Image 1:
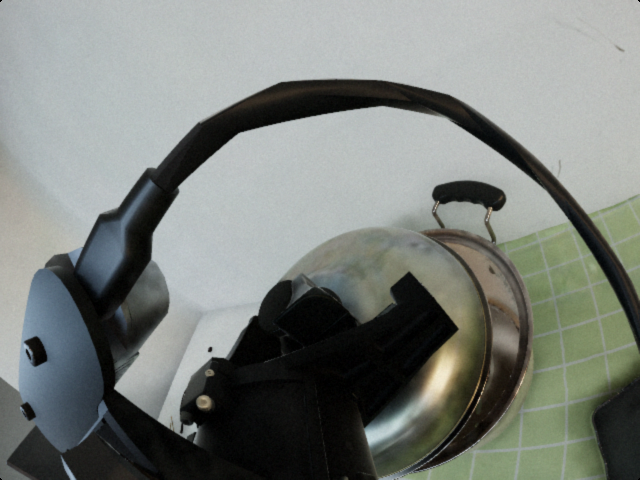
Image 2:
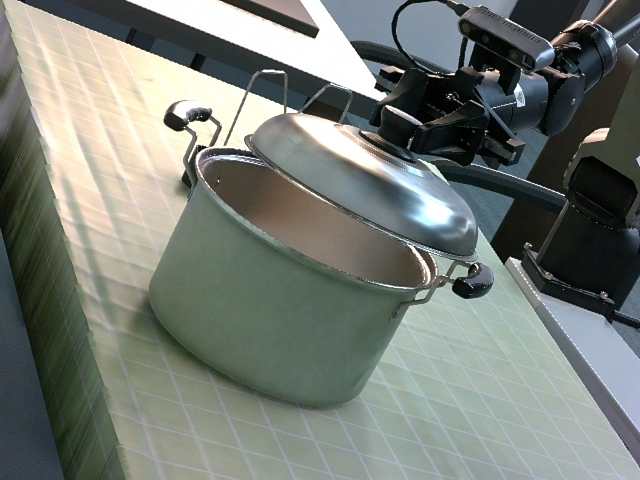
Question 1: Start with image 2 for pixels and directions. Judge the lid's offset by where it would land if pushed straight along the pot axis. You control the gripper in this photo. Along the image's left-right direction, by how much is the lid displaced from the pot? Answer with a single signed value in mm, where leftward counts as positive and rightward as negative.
-24.6 mm
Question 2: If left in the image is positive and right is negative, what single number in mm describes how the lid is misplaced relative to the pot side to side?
-24.6 mm
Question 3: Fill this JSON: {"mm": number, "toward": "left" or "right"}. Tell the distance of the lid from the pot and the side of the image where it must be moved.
{"mm": 24.6, "toward": "left"}
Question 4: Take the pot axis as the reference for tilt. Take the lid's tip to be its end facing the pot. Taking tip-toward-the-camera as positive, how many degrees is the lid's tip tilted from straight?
7 degrees
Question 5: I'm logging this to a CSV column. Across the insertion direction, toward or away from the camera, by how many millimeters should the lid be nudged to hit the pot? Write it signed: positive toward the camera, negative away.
-9.6
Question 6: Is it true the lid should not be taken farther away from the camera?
No
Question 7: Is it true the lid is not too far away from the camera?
Yes
